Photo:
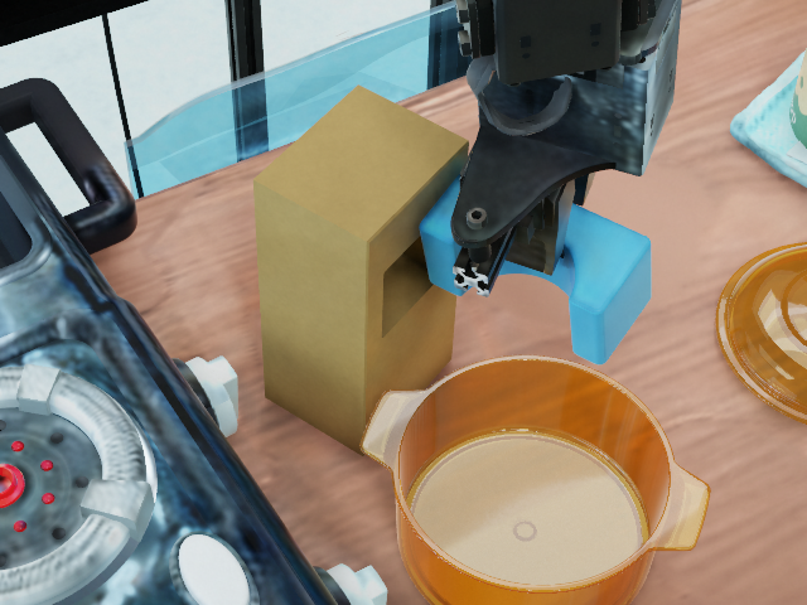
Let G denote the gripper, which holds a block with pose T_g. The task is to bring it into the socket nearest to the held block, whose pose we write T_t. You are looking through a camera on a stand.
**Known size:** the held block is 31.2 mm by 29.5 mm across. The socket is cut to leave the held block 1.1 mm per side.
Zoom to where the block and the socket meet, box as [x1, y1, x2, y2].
[290, 30, 720, 460]
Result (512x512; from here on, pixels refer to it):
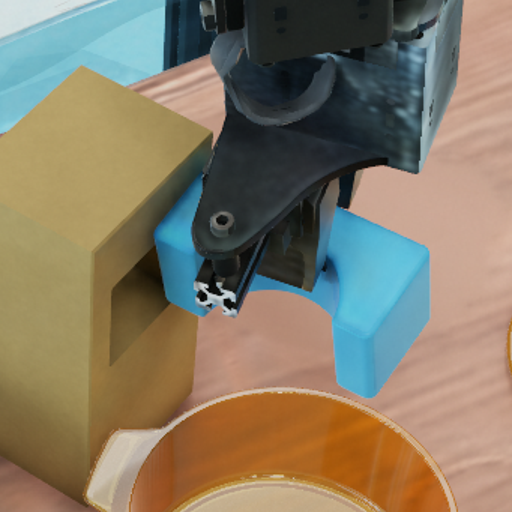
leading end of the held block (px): [189, 225]
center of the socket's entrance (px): [147, 291]
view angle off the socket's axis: 69°
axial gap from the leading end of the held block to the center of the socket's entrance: 2 mm
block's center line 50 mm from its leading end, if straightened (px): [351, 311]
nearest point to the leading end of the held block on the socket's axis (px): [154, 295]

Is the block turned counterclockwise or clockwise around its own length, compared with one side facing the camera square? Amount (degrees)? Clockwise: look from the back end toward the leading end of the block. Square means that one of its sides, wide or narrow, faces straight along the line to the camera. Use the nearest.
clockwise, 30°

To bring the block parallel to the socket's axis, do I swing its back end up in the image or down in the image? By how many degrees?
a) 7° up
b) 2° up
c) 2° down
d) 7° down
c

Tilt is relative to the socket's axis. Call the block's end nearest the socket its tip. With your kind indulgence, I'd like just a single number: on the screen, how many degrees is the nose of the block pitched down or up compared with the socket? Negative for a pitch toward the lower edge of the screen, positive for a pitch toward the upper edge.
-2°

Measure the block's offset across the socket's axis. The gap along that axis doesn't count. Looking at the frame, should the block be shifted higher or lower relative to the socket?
Lower

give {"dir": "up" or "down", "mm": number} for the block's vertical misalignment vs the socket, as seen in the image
{"dir": "up", "mm": 20}

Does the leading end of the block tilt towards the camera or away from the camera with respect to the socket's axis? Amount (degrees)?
away, 3°

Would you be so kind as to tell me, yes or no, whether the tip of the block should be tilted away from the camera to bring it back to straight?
No

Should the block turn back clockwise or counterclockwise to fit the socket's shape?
clockwise

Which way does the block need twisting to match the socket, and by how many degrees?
Clockwise, 10°
